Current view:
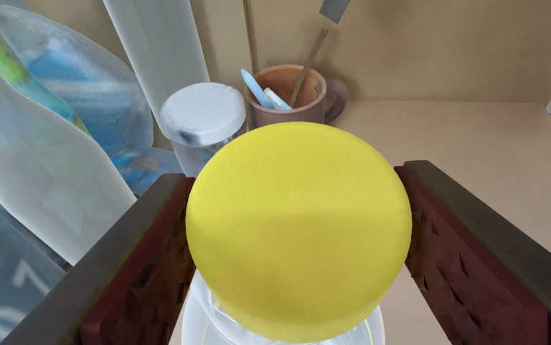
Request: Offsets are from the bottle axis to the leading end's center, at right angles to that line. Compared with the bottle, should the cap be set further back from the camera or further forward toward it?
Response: Further back

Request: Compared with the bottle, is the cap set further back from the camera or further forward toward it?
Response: Further forward

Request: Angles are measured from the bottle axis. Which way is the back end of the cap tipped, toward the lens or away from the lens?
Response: Toward the lens

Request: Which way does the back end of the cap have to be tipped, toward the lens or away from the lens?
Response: Away from the lens

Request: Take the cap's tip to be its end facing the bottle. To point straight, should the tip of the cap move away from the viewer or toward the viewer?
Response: toward

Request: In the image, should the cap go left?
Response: Yes

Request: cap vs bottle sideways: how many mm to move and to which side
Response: 6.3 mm, left

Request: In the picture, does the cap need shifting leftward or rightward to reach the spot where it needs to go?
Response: It needs shifting leftward.
